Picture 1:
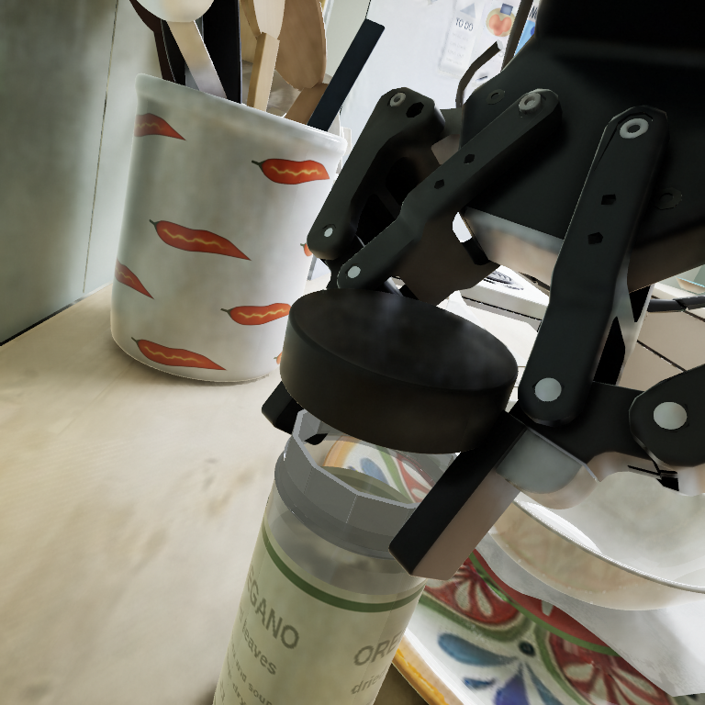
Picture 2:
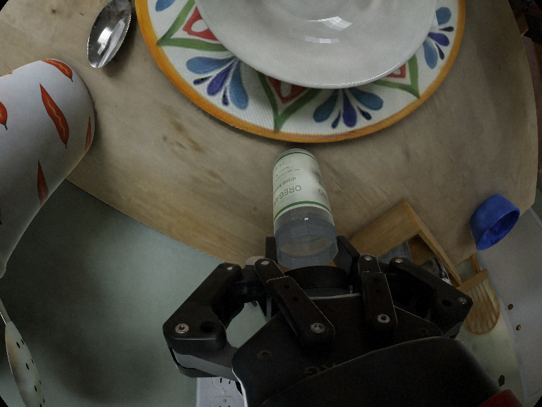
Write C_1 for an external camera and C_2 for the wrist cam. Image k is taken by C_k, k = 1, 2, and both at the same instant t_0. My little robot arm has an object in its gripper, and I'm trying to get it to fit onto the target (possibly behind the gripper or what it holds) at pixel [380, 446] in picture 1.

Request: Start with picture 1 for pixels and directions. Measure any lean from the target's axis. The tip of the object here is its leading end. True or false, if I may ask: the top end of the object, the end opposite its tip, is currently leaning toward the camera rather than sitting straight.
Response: True
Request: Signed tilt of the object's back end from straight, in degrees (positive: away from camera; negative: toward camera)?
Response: -4.4°
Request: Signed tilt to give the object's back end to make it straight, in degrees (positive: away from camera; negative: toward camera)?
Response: +4.4°
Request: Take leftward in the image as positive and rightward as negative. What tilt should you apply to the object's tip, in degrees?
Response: 3.1°
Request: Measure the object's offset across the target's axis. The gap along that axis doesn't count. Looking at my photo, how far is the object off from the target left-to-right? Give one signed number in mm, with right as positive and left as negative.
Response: -2.8 mm
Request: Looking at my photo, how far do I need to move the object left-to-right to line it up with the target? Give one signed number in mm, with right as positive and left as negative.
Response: +2.8 mm
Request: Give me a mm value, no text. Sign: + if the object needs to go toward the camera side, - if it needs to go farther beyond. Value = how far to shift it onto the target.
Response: -5.4
